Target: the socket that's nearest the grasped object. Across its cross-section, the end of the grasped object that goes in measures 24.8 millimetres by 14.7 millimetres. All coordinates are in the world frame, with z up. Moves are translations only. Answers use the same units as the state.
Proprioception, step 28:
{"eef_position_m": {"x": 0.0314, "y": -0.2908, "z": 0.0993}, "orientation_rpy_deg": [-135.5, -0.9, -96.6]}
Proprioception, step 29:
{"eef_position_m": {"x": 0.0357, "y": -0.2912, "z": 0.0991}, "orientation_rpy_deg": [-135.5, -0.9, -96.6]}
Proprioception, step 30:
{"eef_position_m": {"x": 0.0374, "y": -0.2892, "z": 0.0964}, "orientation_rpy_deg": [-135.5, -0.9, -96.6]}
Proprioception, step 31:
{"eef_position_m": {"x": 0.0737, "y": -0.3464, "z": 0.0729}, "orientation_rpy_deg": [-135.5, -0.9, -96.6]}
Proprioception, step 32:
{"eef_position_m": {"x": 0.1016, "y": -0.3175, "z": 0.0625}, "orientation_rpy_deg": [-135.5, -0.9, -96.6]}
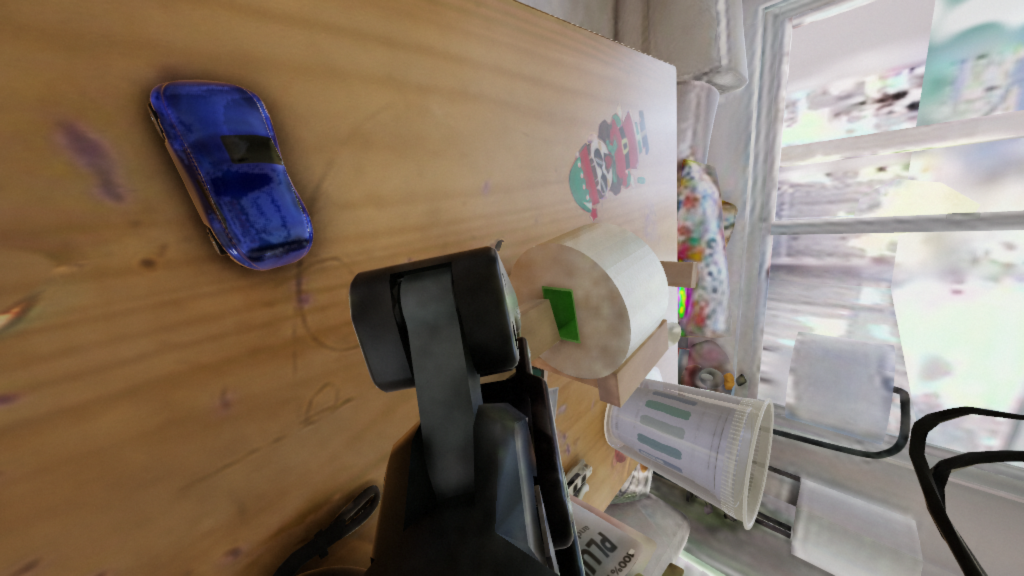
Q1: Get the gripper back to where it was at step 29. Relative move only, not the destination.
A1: {"x": -0.0659, "y": 0.0263, "z": 0.0366}

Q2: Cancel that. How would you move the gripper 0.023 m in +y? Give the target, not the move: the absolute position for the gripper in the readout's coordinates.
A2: {"x": 0.1016, "y": -0.2945, "z": 0.0625}

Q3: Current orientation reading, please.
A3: [-135.5, -0.9, -96.6]
